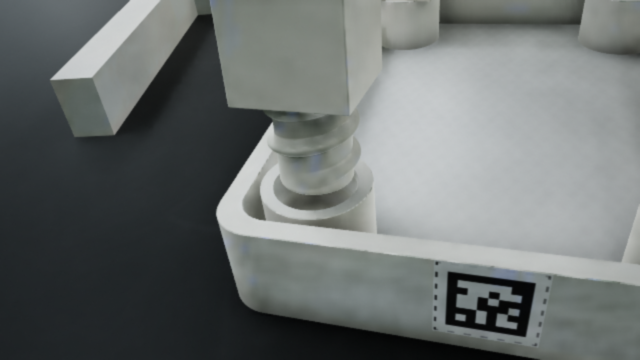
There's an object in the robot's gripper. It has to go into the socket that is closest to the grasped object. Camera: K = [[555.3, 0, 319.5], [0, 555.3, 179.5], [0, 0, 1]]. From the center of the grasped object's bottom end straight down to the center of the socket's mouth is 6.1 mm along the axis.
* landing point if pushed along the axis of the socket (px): (319, 194)
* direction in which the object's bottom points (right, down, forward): [0.08, 0.86, 0.51]
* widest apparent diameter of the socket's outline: 85 px
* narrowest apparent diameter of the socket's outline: 51 px
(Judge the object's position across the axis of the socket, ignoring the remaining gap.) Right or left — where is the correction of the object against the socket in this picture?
Left
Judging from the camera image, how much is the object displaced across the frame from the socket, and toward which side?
1 mm toward the right
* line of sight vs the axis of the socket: 53.1°
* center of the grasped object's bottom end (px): (317, 176)
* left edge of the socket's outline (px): (273, 188)
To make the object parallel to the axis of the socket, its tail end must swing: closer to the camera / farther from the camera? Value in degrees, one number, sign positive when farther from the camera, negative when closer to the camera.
-6.1
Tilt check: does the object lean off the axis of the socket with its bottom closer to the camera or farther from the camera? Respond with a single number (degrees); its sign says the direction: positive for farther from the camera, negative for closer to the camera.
-6.1
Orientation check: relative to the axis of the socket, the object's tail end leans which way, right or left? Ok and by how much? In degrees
right, 2.1°
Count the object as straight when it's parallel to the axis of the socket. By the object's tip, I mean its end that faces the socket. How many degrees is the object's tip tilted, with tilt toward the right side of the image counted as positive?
-2.1°
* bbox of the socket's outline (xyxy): [273, 158, 357, 209]
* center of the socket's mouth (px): (315, 182)
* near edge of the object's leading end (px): (320, 196)
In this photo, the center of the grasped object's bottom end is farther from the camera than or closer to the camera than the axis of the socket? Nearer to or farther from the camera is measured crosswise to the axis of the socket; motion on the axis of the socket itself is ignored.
closer
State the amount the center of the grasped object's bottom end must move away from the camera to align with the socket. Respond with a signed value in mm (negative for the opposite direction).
6
